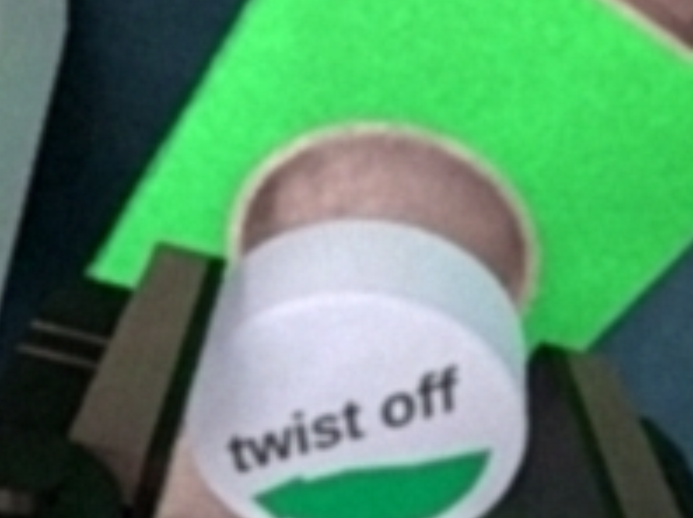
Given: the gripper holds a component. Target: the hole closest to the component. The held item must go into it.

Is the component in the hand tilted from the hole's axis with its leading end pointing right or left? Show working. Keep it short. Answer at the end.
Leading end at [362, 357]
10 mm back along its center line: [357, 422]
If it were straight, that would be at [348, 424]
The difference has a component of 7.9 px right
At about 10.54 px/mm, that's 7.9 / 10.54 = 0.7 mm
Its back end leans asin(0.7 / 10) = 4° that way, so its leading end points left
Answer: left
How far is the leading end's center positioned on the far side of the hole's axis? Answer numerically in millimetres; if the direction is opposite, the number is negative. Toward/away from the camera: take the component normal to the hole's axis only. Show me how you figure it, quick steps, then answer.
Leading end at [362, 357], hole at [381, 262]
Gap along the axis ≈ 22.6 mm
Pushed straight in, it lands at [385, 237]
Its miss has a component of 25.2 px closer to the camera
Scale that way ≈ 6.94 px/mm
Offset = 25.2 / 6.94 = 3.6 mm
Answer: -3.6
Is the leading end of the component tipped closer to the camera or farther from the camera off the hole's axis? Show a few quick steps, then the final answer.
Leading end at [362, 357]
10 mm back along its center line: [357, 422]
If it were straight, that would be at [348, 424]
The difference has a component of 3.4 px closer to the camera
At about 7.76 px/mm, that's 3.4 / 7.76 = 0.4 mm
Its back end leans asin(0.4 / 10) = 2° that way, so its leading end points farther from the camera
Answer: farther
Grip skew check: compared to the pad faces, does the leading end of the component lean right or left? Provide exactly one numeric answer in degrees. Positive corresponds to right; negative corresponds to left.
0
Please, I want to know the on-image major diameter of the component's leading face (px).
323
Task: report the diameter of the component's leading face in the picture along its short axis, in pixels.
257
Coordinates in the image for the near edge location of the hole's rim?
[406, 137]
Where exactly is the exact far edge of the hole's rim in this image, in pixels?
[360, 369]
